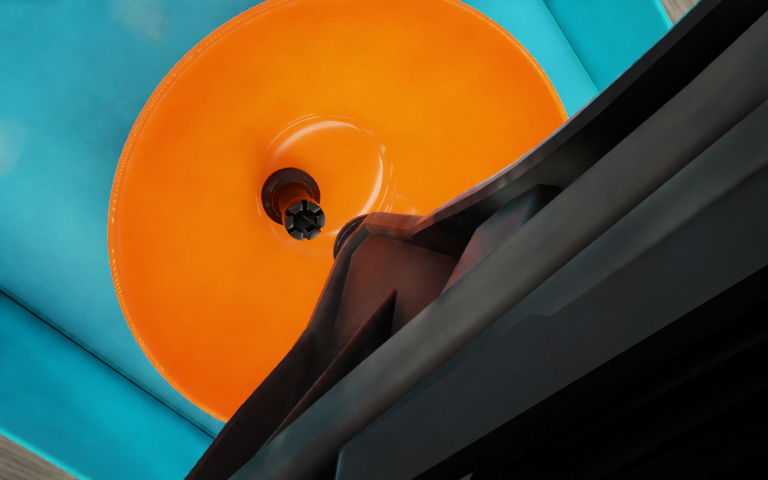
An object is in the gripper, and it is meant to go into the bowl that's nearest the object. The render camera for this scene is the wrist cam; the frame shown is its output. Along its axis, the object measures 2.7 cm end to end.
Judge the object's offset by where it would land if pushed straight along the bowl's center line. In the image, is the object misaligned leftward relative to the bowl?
Yes

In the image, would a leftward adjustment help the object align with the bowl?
No

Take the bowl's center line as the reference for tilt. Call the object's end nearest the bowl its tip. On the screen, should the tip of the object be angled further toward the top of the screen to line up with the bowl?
Yes

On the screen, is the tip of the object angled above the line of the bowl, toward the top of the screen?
No

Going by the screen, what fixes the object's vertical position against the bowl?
Bring it higher

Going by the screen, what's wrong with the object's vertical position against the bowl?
It's low
